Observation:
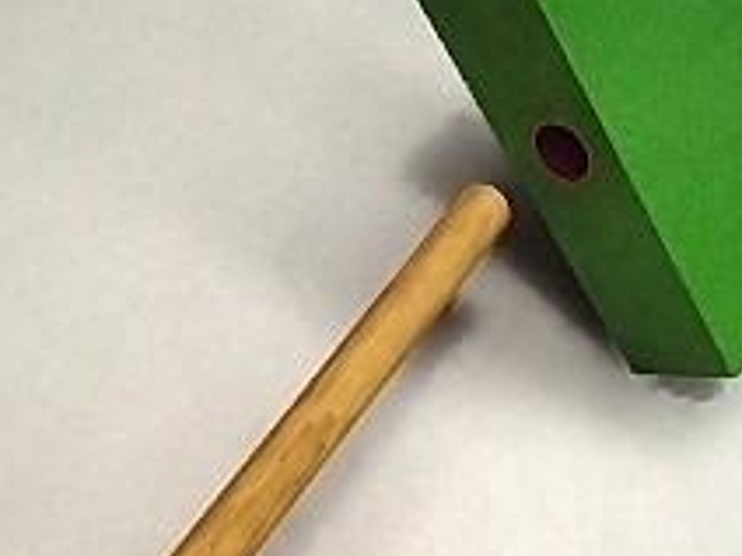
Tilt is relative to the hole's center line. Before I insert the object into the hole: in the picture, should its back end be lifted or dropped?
Lifted
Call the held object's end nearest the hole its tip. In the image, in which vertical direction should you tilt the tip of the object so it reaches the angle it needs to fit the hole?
Down
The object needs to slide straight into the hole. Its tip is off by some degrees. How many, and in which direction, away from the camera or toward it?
3 degrees, away from the camera.
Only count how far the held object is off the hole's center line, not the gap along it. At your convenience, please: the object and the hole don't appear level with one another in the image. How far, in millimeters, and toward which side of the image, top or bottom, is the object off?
Toward the top, 2 mm
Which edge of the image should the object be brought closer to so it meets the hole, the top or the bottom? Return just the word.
bottom
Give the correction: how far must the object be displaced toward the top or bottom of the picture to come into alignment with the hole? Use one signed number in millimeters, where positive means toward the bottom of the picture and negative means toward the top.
+2 mm
